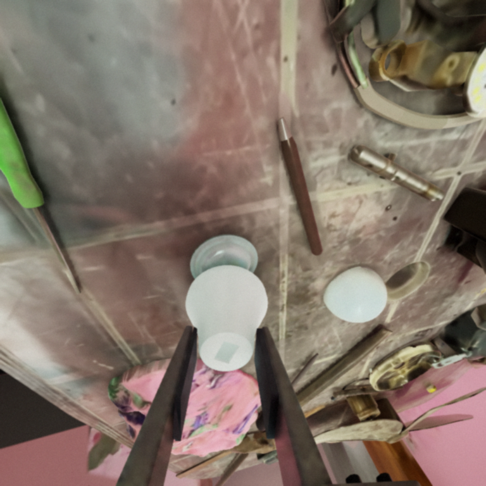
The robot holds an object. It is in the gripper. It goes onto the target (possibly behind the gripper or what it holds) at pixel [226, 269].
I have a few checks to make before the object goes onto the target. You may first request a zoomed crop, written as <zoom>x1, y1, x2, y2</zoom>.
<zoom>130, 180, 320, 370</zoom>
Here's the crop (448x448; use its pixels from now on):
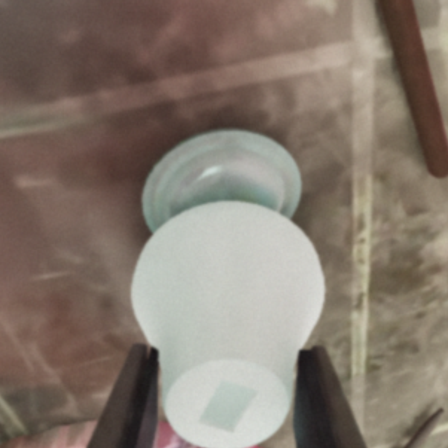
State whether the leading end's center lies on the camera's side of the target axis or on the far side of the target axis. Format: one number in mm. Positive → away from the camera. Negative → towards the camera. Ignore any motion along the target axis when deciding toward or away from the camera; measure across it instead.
20.9
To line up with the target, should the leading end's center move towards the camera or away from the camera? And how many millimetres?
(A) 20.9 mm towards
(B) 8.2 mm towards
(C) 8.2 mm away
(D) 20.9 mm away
A
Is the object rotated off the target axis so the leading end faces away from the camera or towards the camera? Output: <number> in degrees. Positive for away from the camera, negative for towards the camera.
13
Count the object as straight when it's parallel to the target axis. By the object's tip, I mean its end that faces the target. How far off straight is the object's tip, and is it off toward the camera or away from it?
13°, away from the camera
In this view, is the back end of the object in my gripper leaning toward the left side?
Yes
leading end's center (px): (229, 280)
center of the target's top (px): (227, 210)
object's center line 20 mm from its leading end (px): (228, 324)
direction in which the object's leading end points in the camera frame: [-0.06, -0.36, 0.93]
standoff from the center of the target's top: 8.8 mm
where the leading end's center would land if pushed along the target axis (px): (225, 260)
